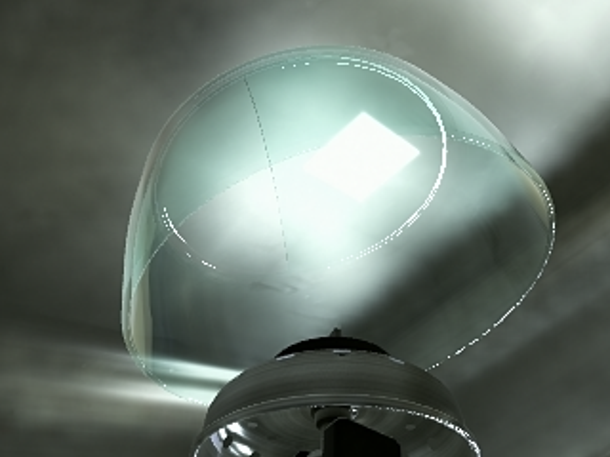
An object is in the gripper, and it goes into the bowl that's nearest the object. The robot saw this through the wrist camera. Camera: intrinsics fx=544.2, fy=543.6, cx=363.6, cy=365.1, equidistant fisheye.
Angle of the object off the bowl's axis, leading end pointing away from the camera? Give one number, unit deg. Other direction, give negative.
10
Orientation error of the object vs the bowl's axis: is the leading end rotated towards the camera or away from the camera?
away
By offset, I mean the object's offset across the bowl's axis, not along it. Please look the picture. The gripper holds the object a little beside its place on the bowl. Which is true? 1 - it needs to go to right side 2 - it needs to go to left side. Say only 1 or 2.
1
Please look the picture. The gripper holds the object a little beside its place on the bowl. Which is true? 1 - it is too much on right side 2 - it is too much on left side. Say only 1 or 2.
2
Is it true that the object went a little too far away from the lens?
No
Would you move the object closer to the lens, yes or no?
No
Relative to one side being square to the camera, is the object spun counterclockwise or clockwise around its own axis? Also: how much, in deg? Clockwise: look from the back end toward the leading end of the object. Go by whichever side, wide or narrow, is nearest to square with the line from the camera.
Can't tell exactly from this view: somewhere between 50° clockwise and 14° clockwise. A closer look or another angle would help.
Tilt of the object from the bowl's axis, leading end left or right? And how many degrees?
right, 13°
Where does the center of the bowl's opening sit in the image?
[352, 310]
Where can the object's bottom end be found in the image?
[332, 335]
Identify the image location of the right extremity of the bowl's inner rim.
[547, 249]
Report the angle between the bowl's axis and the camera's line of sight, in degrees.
59°
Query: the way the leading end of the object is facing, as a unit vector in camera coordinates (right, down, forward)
[-0.04, -0.82, 0.57]
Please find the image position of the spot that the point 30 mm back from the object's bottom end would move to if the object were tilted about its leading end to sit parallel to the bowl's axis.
[358, 418]
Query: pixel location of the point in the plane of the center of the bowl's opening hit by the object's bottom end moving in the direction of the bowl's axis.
[326, 315]
